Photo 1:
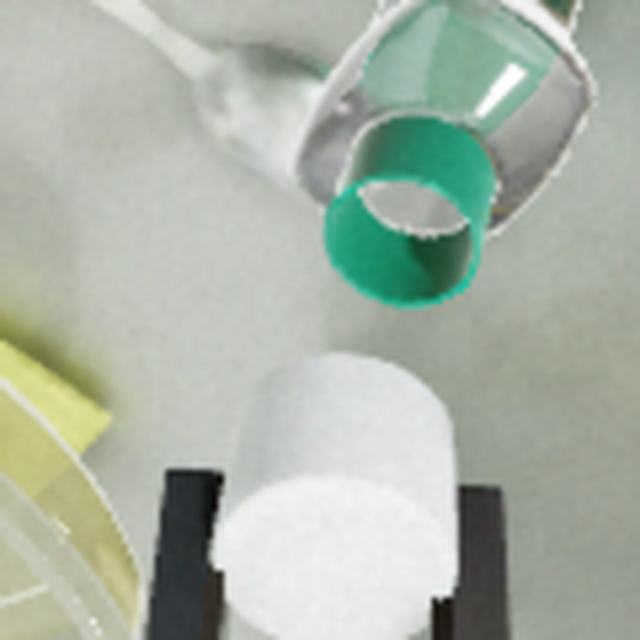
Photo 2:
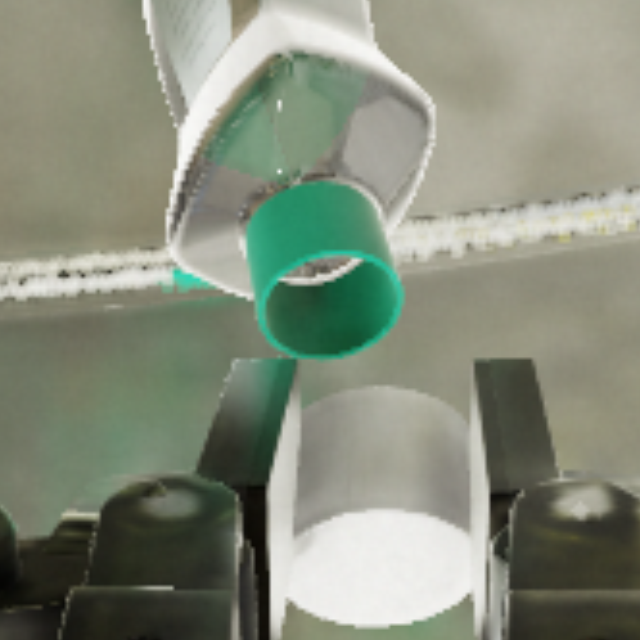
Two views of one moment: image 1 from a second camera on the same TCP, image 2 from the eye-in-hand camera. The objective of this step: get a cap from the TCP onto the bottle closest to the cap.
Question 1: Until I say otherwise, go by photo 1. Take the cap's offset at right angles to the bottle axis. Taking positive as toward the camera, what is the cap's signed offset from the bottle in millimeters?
-4.3 mm
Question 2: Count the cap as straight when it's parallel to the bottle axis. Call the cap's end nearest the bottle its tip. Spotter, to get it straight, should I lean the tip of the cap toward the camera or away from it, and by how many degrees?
Toward the camera, 4°
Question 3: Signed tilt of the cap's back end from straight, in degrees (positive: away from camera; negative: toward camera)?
-4°
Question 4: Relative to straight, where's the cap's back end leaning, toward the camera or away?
It's leaning toward the camera.
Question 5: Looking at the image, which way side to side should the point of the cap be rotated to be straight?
Right
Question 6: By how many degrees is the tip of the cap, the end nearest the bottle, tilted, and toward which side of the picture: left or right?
9° to the left
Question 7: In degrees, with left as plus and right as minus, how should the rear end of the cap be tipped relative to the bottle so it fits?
+9°
